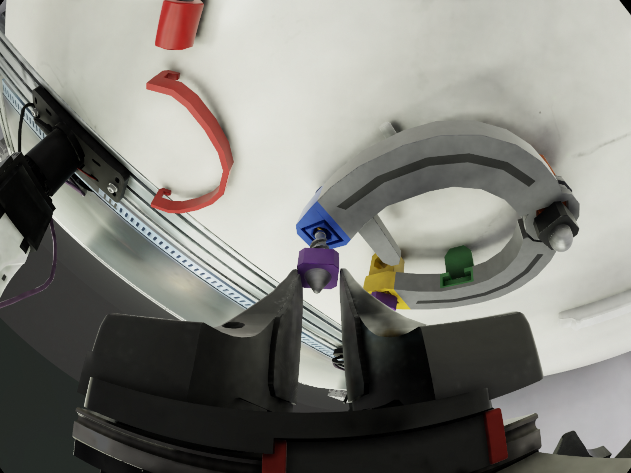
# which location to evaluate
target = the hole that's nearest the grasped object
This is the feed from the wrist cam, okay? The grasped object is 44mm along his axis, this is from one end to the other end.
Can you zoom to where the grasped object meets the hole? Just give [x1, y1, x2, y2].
[270, 200, 370, 300]
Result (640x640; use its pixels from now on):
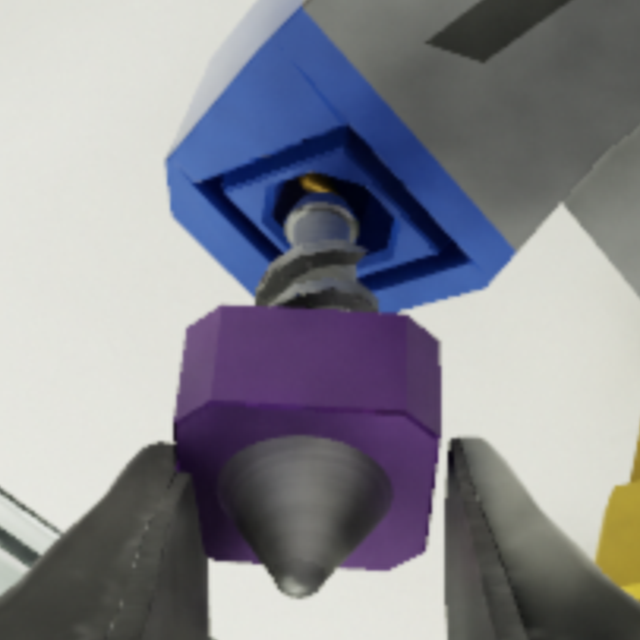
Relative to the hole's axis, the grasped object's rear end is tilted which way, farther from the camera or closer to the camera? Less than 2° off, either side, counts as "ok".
closer
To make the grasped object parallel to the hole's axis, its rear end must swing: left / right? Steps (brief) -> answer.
Leading end at (322, 210)
30 mm back along its center line: (307, 453)
If it were straight, that would be at (231, 467)
The difference has a component of 66.2 px right
At about 11.95 px/mm, that's 66.2 / 11.95 = 5.5 mm
Its rear end leans asin(5.5 / 30) = 11° that way, so its leading end points left
So: left
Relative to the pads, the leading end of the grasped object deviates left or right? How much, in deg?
right, 4°
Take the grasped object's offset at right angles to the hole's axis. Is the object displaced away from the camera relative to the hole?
No
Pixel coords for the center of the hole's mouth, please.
(330, 222)
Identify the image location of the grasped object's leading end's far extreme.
(315, 233)
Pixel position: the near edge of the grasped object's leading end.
(330, 186)
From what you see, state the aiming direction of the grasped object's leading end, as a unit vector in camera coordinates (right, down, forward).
[0.06, -0.68, 0.73]
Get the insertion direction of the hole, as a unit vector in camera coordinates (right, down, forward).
[0.27, -0.73, 0.62]
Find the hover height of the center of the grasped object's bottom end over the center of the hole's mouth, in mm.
2.0 mm
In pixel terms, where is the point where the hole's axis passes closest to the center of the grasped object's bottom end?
(325, 237)
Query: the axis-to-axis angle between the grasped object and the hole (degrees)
14°
